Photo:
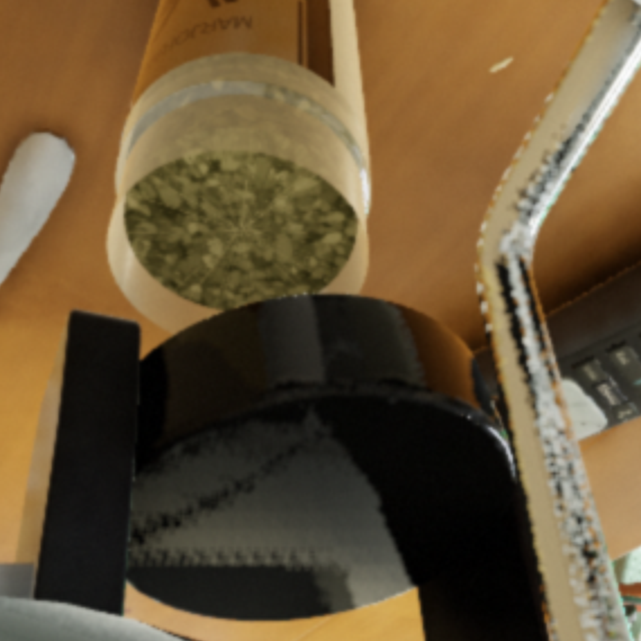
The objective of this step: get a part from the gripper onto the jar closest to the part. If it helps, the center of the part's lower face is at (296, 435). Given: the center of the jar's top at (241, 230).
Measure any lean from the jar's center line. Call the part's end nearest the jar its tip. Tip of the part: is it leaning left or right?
Left.

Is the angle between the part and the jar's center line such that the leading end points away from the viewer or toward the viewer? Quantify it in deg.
2° away

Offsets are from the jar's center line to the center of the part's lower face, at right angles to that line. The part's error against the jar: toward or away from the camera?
Toward

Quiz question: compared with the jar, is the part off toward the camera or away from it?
Toward it
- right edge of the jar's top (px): (357, 236)
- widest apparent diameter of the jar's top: 234 px
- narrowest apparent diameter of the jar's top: 183 px
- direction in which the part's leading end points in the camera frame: [-0.14, -0.71, 0.69]
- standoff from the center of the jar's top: 41.8 mm
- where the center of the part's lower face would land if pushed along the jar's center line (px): (297, 216)
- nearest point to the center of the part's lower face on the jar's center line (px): (223, 448)
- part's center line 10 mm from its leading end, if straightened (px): (296, 509)
